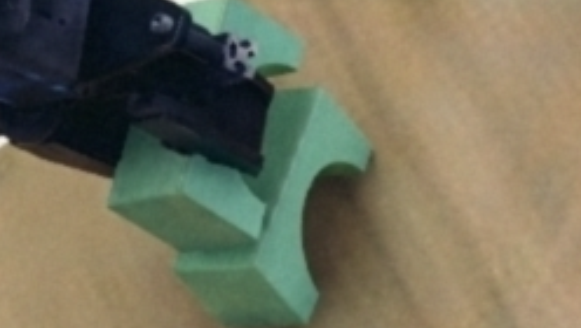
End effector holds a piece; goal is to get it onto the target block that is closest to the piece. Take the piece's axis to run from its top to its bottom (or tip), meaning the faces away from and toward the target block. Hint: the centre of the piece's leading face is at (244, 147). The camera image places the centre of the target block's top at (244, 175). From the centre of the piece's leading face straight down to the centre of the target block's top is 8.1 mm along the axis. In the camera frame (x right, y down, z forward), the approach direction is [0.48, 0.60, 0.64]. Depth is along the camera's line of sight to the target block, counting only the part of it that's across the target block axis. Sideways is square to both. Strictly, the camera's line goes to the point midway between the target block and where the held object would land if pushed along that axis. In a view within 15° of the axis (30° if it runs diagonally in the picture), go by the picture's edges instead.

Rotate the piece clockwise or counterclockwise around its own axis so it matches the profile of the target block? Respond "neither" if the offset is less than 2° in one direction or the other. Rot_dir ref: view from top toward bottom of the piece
neither
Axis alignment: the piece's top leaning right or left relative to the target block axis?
Left
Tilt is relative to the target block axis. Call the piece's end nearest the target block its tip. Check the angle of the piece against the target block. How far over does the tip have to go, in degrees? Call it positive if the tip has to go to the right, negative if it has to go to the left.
-14°
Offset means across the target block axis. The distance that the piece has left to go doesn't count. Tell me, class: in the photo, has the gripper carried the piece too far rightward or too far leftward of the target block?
It has carried it too far rightward.
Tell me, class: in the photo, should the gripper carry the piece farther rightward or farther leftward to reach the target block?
It should carry it farther leftward.
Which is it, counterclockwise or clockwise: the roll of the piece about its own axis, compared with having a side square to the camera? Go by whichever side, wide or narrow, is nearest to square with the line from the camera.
Counterclockwise
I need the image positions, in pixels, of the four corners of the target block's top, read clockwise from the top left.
(237, 90), (321, 83), (253, 265), (166, 269)
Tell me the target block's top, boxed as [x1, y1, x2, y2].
[166, 83, 321, 269]
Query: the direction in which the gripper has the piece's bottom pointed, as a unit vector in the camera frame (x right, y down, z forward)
[0.67, 0.43, 0.61]
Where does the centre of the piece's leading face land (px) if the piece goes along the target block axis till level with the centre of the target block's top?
(259, 164)
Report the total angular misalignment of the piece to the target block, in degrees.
14°
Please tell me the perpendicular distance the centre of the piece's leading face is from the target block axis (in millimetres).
5.0 mm
